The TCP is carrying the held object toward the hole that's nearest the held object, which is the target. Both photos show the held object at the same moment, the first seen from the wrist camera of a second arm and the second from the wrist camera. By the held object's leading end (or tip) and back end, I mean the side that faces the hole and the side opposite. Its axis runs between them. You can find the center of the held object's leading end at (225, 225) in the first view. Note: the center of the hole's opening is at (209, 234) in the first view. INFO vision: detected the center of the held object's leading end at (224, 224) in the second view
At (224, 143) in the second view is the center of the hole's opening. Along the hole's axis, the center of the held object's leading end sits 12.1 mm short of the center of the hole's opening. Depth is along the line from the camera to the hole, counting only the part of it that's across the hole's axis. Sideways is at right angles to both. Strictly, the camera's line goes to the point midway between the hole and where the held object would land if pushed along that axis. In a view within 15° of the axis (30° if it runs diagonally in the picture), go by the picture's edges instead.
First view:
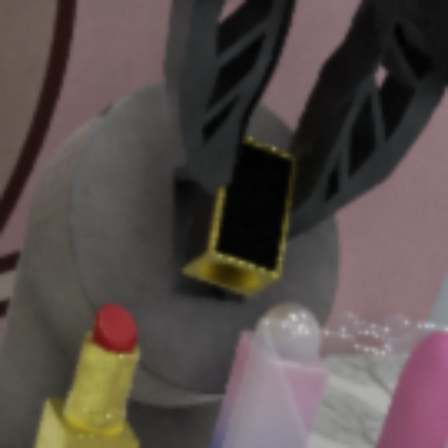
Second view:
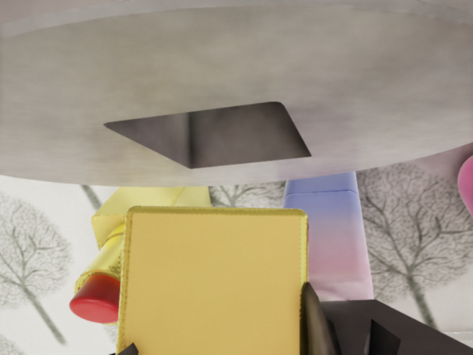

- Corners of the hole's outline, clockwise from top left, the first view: (173, 165), (244, 176), (244, 303), (173, 293)
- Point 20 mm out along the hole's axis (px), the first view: (240, 220)
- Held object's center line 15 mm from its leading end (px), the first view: (246, 209)
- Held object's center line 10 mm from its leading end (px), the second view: (222, 295)
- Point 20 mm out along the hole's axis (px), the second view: (232, 279)
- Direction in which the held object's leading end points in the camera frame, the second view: [0.02, -0.97, 0.22]
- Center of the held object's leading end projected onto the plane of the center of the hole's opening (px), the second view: (219, 143)
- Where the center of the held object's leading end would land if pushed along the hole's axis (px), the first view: (207, 233)

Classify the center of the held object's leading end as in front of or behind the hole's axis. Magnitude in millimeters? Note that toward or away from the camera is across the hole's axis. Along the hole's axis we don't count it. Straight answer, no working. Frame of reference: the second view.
0.0 mm

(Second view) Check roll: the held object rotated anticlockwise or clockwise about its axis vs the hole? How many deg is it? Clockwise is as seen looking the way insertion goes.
12° clockwise

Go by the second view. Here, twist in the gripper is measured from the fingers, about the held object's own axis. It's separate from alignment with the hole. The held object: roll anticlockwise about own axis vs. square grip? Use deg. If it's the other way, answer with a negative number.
2

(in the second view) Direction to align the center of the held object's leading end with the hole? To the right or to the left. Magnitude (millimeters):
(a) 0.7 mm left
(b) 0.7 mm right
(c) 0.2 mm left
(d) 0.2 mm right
b

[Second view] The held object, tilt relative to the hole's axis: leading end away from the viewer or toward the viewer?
Away

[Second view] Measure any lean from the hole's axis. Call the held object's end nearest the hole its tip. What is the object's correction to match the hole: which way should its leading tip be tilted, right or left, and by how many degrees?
Left, 5 degrees

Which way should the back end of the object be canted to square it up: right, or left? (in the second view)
It should be canted right.
